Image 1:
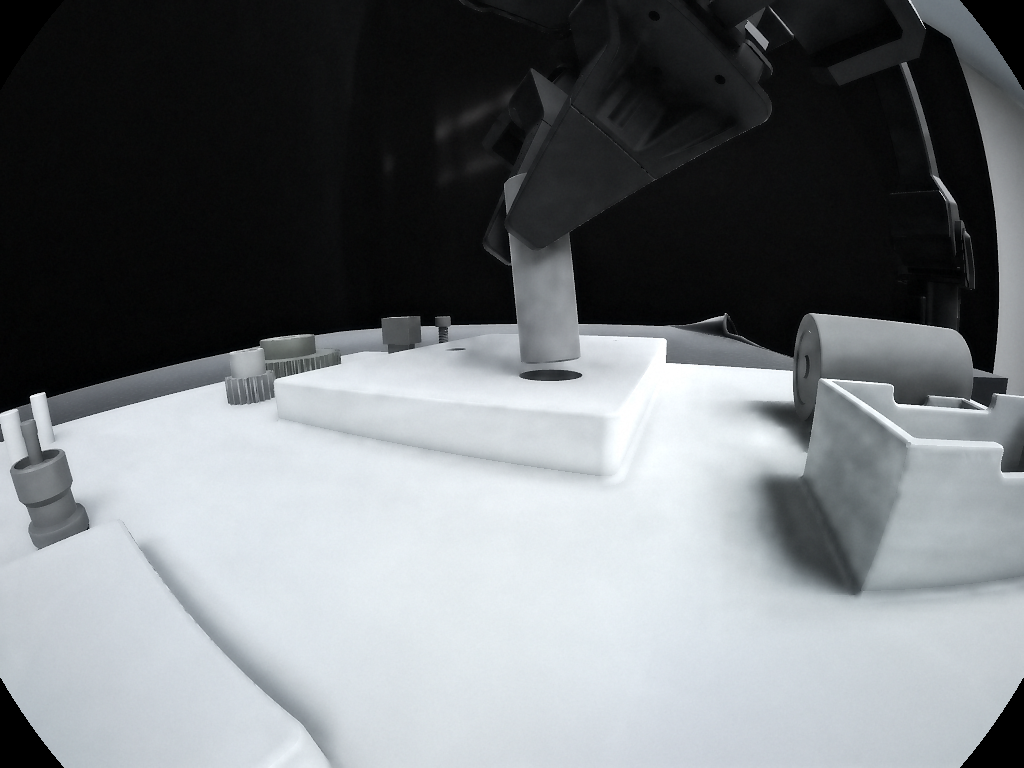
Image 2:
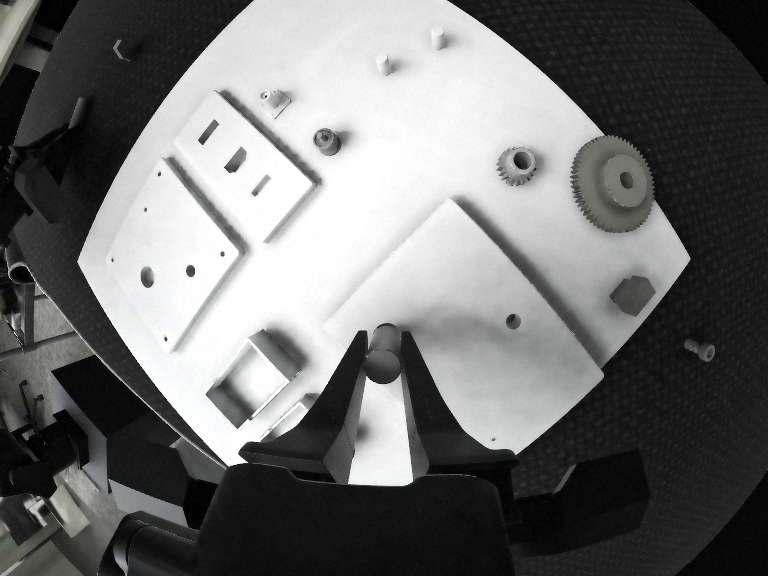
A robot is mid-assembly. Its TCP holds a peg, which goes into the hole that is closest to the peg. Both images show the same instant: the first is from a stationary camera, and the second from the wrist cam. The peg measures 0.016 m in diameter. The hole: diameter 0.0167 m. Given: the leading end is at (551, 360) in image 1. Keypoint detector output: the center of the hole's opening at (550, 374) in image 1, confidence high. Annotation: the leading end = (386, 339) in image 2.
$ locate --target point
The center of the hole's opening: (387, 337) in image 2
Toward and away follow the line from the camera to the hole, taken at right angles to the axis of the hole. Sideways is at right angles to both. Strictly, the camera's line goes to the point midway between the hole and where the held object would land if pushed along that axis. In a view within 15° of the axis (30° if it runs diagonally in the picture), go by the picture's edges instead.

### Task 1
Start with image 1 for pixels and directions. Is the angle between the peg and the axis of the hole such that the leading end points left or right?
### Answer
right
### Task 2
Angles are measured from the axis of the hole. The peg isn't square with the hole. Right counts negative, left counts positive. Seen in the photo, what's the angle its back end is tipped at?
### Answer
4°
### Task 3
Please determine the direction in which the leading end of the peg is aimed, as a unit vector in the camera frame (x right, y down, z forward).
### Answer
[0.09, 0.99, 0.14]
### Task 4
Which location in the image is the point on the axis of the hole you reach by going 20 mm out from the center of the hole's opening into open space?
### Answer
(549, 299)
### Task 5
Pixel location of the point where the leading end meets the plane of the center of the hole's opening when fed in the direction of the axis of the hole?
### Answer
(551, 374)
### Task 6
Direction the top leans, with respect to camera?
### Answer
Away from the camera.
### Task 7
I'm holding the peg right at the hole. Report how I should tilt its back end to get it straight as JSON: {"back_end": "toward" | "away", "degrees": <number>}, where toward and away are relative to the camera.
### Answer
{"back_end": "toward", "degrees": 3}
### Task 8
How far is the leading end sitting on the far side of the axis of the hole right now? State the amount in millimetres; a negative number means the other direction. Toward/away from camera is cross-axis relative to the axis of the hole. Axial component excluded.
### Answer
-0.1
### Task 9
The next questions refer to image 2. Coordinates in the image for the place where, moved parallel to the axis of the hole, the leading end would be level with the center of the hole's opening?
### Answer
(387, 337)
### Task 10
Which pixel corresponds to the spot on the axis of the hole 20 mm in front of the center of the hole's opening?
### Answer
(382, 347)
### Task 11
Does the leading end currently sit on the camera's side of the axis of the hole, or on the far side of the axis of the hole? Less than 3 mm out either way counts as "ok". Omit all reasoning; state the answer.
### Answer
ok
